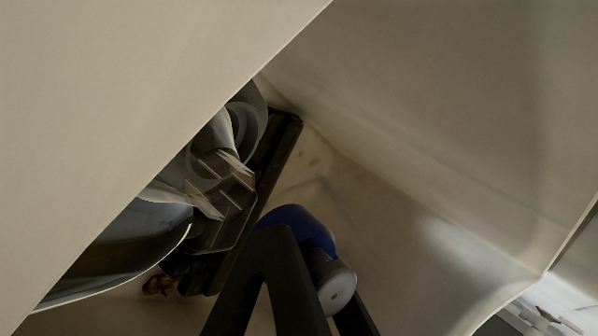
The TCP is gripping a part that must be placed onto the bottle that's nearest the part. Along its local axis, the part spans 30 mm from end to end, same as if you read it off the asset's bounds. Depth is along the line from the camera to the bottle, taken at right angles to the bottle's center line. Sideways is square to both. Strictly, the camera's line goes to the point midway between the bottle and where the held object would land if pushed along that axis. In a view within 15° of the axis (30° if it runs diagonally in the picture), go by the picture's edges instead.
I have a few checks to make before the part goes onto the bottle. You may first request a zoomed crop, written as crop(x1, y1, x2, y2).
crop(160, 66, 430, 336)
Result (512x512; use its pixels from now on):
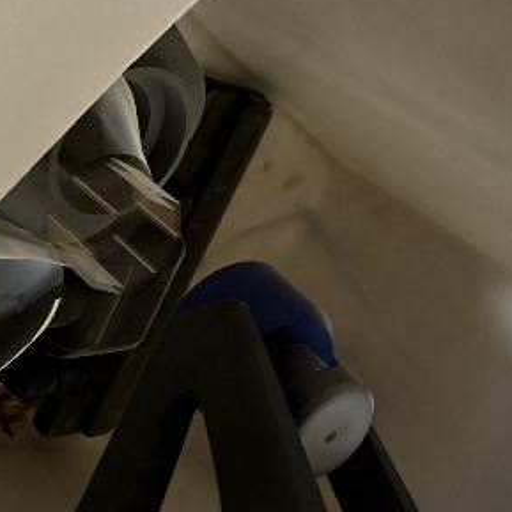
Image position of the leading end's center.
(228, 325)
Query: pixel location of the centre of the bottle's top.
(137, 244)
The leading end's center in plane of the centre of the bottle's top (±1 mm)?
no
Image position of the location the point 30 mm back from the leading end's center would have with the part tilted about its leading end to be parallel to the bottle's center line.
(355, 437)
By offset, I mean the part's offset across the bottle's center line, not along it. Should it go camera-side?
Yes.
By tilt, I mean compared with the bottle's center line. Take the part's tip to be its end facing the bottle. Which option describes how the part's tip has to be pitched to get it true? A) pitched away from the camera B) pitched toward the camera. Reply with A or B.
B
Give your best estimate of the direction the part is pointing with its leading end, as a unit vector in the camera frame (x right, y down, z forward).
[-0.54, -0.44, 0.72]
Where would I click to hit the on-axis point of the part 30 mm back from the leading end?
(330, 436)
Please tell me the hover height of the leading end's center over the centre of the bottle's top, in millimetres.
17.4 mm
